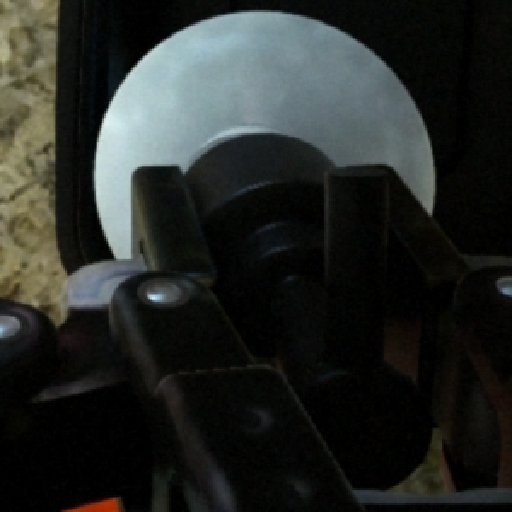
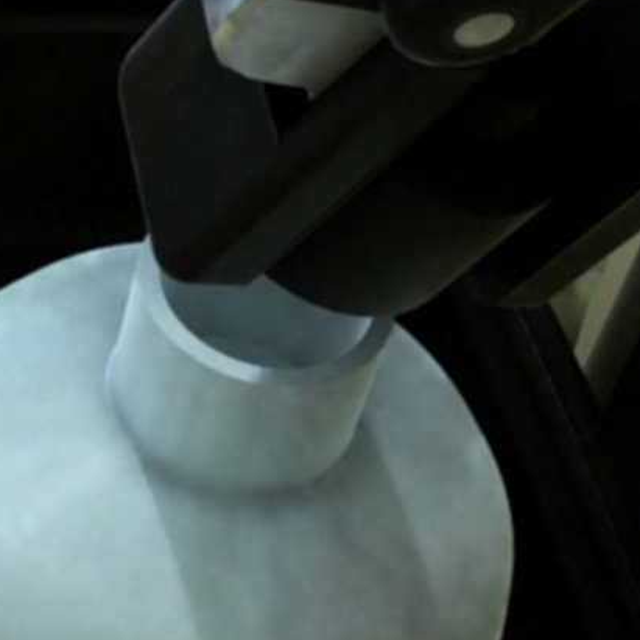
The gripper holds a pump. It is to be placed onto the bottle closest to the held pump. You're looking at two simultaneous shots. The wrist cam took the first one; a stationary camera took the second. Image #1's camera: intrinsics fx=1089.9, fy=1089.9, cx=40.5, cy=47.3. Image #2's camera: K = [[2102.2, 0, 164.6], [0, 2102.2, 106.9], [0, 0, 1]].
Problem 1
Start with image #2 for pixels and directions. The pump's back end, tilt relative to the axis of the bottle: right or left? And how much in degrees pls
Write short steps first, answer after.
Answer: Leading end at (325, 178)
10 mm back along its center line: (386, 121)
If it were straight, that would be at (351, 94)
The difference has a component of 41.5 px right
At about 11.84 px/mm, that's 41.5 / 11.84 = 3.5 mm
Its back end leans asin(3.5 / 10) = 20° that way, so its leading end points left
So: 20° right

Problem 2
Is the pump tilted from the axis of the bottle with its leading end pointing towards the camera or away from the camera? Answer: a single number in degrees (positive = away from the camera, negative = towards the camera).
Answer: 7

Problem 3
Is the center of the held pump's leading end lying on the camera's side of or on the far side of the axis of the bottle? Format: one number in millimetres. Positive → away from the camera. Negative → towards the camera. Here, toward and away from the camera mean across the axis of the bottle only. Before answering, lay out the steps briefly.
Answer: Leading end at (325, 178), bottle at (267, 284)
Gap along the axis ≈ 12.8 mm
Pushed straight on, it lands at (293, 277)
Its miss has a component of 13.9 px away from the camera
Scale that way ≈ 7.67 px/mm
Offset = 13.9 / 7.67 = 1.8 mm
So: 1.8
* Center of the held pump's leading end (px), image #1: (259, 214)
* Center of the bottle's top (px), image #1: (246, 205)
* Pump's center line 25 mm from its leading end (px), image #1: (296, 296)
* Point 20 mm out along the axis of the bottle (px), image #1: (238, 223)
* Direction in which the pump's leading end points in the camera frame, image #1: [0.00, -0.28, 0.96]
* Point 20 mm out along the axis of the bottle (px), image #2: (315, 124)
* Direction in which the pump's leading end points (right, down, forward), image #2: [-0.47, 0.51, 0.72]
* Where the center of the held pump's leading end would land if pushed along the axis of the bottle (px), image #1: (263, 203)

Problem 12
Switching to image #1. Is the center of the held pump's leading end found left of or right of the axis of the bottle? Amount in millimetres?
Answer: 2.8 mm right

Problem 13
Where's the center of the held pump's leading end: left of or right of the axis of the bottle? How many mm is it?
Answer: 2.8 mm right
